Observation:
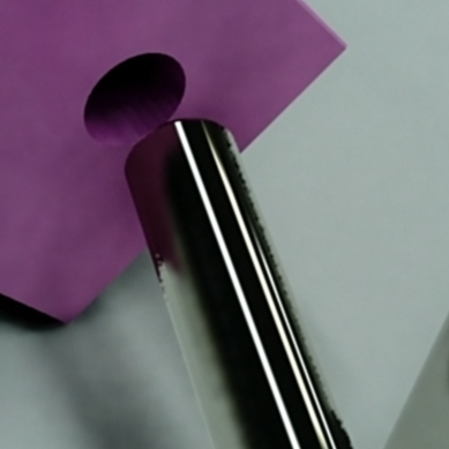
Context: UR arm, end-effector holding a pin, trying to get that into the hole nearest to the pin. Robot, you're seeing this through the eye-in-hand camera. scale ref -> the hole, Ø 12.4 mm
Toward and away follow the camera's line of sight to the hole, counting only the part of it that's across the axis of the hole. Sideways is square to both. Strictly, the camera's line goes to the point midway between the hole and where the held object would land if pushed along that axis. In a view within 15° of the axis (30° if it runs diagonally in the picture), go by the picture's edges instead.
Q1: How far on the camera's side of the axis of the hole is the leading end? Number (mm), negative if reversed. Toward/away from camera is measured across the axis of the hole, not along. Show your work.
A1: Leading end at (177, 151), hole at (135, 100)
Gap along the axis ≈ 11.0 mm
Pushed straight in, it lands at (127, 87)
Its miss has a component of 15.1 px towards the camera
Scale that way ≈ 6.25 px/mm
Offset = 15.1 / 6.25 = 2.4 mm
Final answer: 2.4
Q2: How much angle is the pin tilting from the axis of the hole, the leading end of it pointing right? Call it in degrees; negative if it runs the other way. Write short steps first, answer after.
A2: Leading end at (177, 151)
30 mm back along its center line: (264, 396)
If it were straight, that would be at (337, 355)
The difference has a component of 82.5 px left
At about 11.05 px/mm, that's 82.5 / 11.05 = 7.5 mm
Its rear end leans asin(7.5 / 30) = 14° that way, so its leading end points right
Final answer: 14
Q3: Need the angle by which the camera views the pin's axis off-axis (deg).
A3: 51
